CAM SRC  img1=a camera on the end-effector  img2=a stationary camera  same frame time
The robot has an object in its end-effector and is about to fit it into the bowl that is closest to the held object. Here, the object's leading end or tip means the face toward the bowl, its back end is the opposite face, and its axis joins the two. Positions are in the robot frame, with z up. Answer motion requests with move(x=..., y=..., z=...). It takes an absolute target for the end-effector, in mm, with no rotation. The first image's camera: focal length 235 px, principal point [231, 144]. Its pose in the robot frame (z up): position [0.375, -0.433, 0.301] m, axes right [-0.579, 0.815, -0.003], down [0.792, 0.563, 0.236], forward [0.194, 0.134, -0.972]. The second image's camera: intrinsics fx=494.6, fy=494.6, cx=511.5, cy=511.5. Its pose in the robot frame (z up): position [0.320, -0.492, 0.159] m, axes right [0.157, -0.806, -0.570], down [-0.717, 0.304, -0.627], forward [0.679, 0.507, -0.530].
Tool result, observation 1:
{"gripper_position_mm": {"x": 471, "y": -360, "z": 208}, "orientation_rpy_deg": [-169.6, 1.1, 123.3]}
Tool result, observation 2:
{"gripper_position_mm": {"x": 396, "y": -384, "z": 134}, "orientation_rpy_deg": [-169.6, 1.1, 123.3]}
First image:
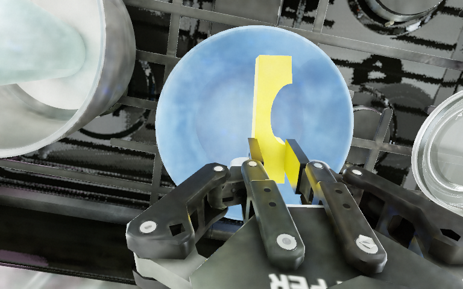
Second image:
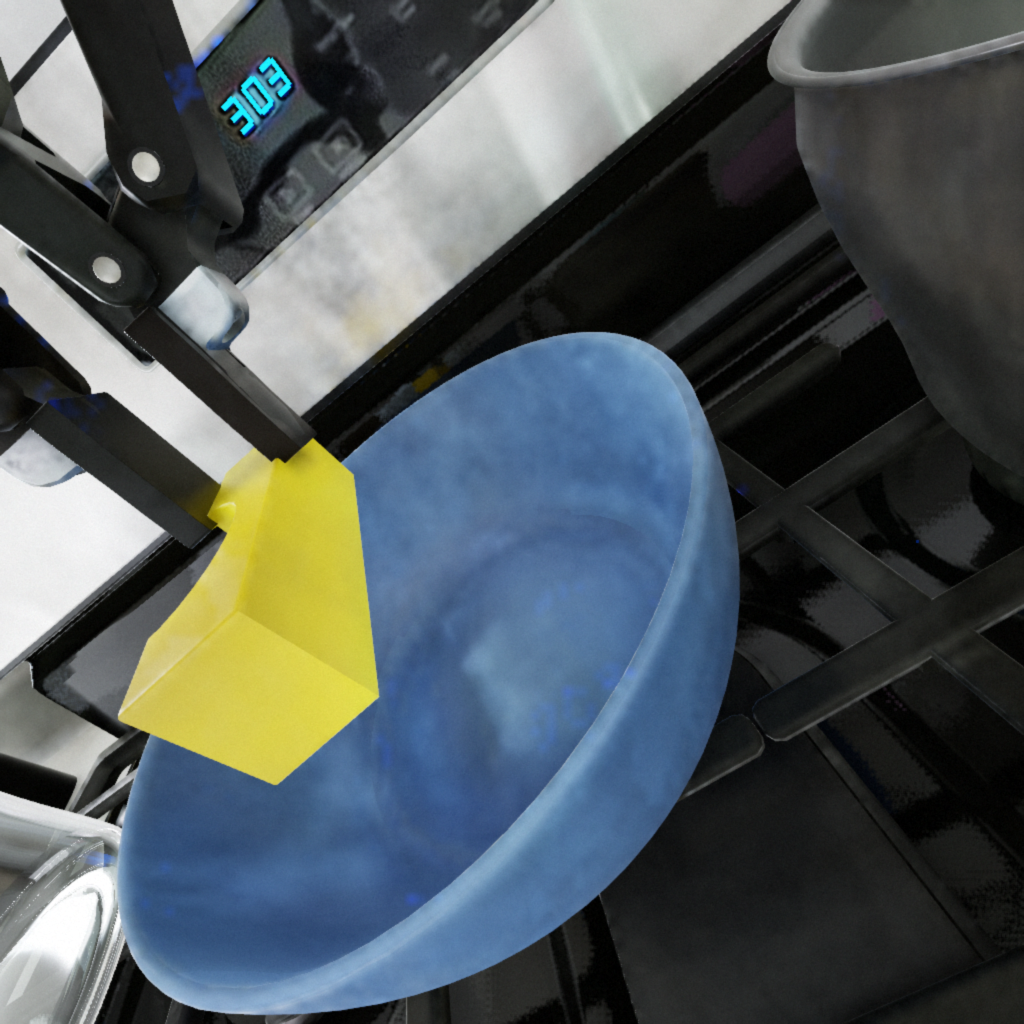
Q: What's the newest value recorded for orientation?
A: [-169.6, 1.1, 123.3]
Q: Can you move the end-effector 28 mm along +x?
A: move(x=424, y=-384, z=134)
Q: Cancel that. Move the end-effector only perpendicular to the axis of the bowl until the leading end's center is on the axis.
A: move(x=412, y=-384, z=134)
